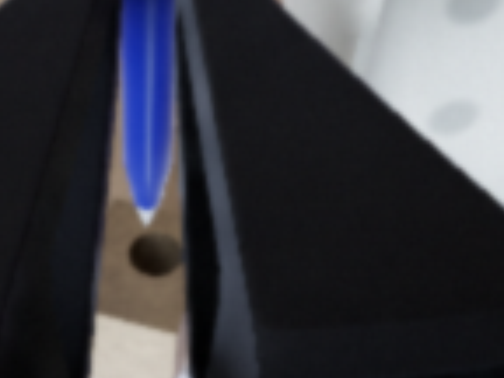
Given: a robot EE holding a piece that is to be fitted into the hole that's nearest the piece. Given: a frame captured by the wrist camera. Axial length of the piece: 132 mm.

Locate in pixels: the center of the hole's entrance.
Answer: [155, 254]

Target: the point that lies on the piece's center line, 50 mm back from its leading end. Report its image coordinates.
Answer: [149, 39]

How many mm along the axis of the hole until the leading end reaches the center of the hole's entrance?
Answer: 9.6 mm

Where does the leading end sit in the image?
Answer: [146, 222]

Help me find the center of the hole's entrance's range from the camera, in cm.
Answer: 18.1 cm

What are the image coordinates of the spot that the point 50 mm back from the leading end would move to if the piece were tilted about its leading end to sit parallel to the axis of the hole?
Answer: [150, 44]

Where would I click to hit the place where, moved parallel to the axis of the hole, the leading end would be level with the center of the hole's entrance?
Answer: [146, 247]

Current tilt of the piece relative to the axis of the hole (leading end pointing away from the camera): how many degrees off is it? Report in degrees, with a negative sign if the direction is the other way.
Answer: -1

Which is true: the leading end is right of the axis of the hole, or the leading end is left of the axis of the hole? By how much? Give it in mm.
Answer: Left, 1.8 mm
